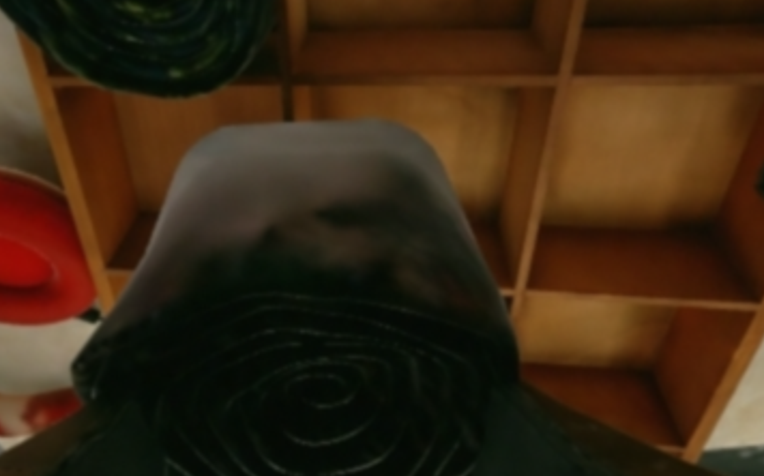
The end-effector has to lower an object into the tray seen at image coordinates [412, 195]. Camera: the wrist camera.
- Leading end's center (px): (308, 242)
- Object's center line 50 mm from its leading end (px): (311, 365)
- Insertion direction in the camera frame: [0.15, -0.57, 0.81]
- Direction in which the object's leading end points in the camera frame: [0.03, -0.56, 0.83]
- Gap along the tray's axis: 37.1 mm
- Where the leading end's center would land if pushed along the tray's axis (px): (320, 181)
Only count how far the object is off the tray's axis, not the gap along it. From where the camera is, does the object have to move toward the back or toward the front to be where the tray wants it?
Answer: back
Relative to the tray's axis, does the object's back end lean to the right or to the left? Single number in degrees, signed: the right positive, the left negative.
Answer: 7
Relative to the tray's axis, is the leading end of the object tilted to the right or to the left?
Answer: Left
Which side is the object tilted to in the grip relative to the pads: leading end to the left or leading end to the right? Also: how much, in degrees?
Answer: 0 deg
